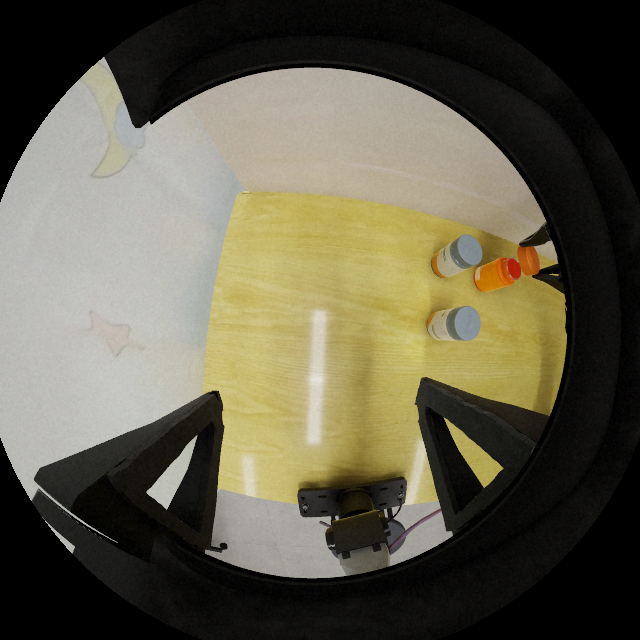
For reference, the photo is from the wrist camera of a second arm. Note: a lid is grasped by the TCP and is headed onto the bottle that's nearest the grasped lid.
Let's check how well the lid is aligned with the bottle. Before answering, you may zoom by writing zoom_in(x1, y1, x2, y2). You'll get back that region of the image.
zoom_in(480, 210, 580, 310)
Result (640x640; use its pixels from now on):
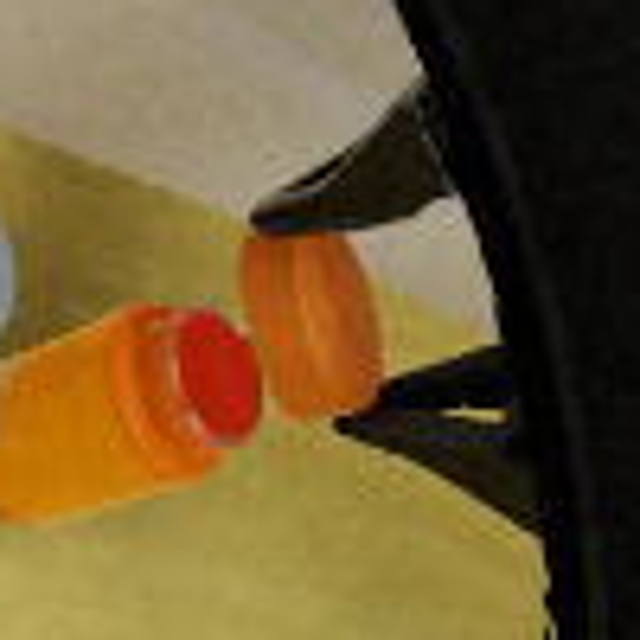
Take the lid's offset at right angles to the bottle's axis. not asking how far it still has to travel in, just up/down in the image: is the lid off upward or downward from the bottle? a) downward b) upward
b
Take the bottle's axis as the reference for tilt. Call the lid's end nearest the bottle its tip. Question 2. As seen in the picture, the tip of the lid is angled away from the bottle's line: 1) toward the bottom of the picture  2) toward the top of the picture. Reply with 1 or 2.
2
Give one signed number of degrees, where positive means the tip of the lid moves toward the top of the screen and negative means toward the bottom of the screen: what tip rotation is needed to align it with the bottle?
-5.1
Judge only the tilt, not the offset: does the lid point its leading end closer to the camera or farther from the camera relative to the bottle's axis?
Closer
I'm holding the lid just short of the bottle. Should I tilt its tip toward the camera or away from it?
Away from the camera.
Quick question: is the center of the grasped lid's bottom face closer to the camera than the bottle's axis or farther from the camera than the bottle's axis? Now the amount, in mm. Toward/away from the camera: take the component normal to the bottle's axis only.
Can't tell exactly from this view: somewhere between 11.0 mm closer and 2.0 mm farther. I'd look again from closer, or from another side.
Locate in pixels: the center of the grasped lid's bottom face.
(285, 323)
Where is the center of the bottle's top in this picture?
(219, 374)
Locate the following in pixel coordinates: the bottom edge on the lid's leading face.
(310, 421)
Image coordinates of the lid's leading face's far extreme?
(318, 310)
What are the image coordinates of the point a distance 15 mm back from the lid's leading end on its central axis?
(332, 311)
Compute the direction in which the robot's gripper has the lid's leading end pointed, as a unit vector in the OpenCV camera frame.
[-0.22, 0.04, 0.97]
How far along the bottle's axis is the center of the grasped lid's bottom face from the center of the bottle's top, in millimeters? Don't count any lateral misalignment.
32.0 mm
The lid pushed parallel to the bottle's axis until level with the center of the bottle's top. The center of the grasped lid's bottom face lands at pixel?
(204, 354)
